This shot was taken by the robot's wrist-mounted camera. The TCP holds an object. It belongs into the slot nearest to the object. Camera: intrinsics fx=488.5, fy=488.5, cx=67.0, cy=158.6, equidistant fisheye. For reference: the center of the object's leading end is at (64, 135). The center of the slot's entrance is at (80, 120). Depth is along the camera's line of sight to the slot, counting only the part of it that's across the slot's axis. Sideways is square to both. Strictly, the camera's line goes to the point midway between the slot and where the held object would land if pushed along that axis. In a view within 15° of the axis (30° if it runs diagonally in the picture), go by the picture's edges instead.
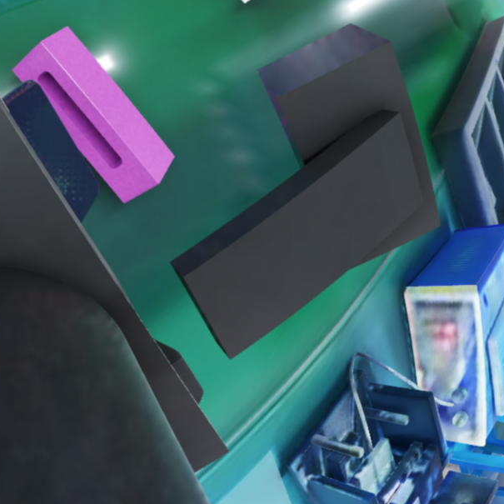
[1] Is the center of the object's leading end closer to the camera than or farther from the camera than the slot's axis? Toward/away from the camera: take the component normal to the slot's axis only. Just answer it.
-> closer

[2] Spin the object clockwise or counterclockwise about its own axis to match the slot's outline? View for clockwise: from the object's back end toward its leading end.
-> counterclockwise

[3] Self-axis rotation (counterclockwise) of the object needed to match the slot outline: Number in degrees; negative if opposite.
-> 12

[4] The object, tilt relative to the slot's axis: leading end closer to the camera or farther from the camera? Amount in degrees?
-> farther, 6°

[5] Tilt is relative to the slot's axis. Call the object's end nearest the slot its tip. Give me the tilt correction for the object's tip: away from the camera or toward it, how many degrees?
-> Toward the camera, 6°
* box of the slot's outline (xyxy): [37, 72, 122, 168]
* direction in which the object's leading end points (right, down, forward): [0.35, -0.44, 0.83]
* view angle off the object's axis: 32°
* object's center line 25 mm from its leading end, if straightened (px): (41, 157)
